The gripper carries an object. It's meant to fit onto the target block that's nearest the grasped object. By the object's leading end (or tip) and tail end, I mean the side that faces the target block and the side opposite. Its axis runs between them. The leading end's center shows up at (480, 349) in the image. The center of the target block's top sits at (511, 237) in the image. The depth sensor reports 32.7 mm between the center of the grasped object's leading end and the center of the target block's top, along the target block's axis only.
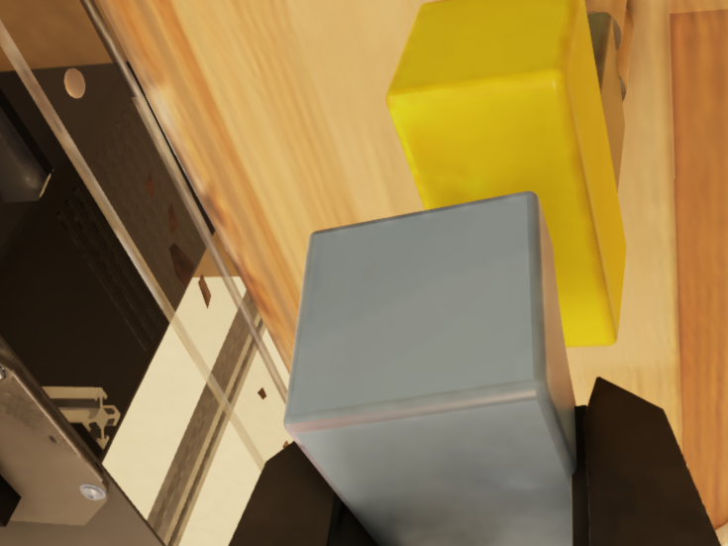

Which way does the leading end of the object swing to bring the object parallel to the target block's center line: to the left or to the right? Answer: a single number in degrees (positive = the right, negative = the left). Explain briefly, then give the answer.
Leading end at (480, 349)
20 mm back along its center line: (480, 469)
If it were straight, that would be at (456, 462)
The difference has a component of 24.8 px to the right
At about 7.5 px/mm, that's 24.8 / 7.5 = 3.3 mm
Its tail end leans asin(3.3 / 20) = 9° that way, so its leading end points to the left
Answer: 9
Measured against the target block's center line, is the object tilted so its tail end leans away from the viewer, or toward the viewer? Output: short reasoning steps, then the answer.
If it were straight, the object would be seen about 50° from end-on
It's seen about 53° from end-on
Its tail end leans 53 - 50 = 3° away from the viewer, so its leading end points toward the viewer
Answer: Away
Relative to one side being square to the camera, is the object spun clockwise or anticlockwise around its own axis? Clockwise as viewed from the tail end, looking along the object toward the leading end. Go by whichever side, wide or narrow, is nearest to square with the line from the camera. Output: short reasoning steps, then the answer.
Across its leading end, its midline runs from (385, 364) to (580, 334)
Square to the camera, that would run from (380, 349) to (581, 349)
So it's rolled about 15° anticlockwise
Answer: Anticlockwise
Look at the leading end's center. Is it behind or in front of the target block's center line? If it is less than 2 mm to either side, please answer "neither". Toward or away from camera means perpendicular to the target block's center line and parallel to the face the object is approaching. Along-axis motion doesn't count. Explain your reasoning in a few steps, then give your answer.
Leading end at (480, 349), target block at (511, 237)
Gap along the axis ≈ 32.7 mm
Pushed straight on, it lands at (511, 202)
Its miss has a component of 33.8 px toward the viewer
Scale that way ≈ 4.45 px/mm
Offset = 33.8 / 4.45 = 7.6 mm
Answer: In front
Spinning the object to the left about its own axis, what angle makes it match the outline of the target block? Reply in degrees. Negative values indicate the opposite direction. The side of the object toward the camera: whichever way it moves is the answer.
-1
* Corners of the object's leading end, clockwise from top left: (306, 227), (536, 183), (610, 440), (442, 462)
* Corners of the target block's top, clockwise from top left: (379, 97), (564, 74), (618, 350), (473, 355)
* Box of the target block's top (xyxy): [379, 74, 618, 355]
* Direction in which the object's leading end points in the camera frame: [0.00, -0.82, 0.57]
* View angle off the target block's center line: 43°
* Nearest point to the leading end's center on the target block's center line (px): (481, 383)
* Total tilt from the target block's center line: 10°
